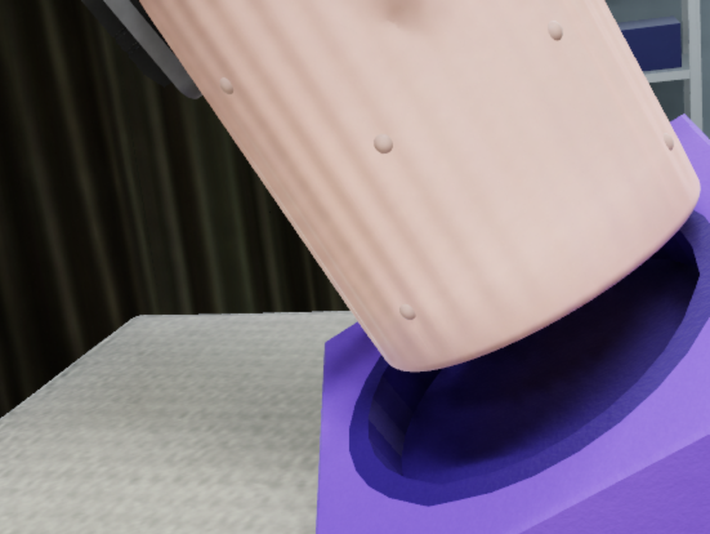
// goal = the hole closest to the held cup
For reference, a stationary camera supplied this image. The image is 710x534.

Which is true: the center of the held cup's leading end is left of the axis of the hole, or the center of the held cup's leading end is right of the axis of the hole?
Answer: Right
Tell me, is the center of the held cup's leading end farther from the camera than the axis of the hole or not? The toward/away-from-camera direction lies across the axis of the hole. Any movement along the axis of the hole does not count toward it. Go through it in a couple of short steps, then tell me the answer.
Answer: Leading end at (537, 274), hole at (519, 339)
Gap along the axis ≈ 8.3 mm
Pushed straight in, it lands at (557, 302)
Its miss has a component of 8.1 px farther from the camera
Scale that way ≈ 2.26 px/mm
Offset = 8.1 / 2.26 = 3.6 mm
Final answer: Yes
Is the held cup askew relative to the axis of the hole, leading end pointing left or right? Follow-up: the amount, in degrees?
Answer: Left, 5 degrees
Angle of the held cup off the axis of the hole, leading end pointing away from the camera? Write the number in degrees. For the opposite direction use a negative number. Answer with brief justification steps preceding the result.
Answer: If it were straight, the held cup would be seen about 63° from end-on
It's seen about 75° from end-on
Its tail end leans 75 - 63 = 12° farther from the camera, so its leading end points closer to the camera
Final answer: -12
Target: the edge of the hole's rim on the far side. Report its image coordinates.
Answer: (475, 273)
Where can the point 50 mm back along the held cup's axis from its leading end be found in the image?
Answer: (415, 73)
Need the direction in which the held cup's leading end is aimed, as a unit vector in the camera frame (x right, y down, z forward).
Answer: [0.54, 0.82, 0.16]
